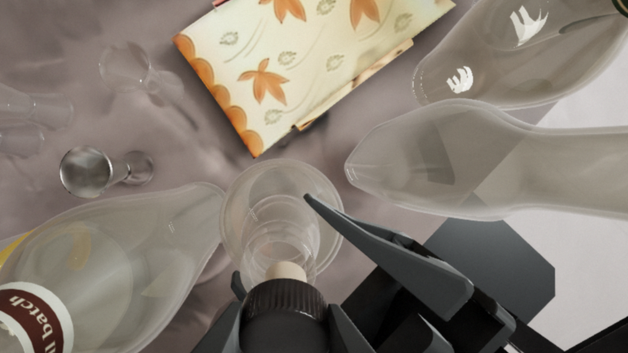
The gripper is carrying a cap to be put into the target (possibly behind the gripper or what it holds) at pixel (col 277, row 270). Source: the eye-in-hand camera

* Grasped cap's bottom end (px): (285, 275)
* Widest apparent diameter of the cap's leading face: 41 px
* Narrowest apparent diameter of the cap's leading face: 31 px
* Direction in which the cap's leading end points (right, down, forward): [0.03, -0.42, 0.91]
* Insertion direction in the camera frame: [0.02, -0.02, 1.00]
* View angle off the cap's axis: 44°
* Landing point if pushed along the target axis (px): (285, 270)
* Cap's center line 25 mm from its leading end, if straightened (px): (285, 307)
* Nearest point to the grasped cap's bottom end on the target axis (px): (277, 275)
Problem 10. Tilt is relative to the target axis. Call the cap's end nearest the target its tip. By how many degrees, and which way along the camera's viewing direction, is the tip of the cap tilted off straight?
24° toward the camera
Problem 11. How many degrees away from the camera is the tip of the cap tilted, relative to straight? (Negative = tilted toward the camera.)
-24°
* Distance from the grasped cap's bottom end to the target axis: 3.0 mm
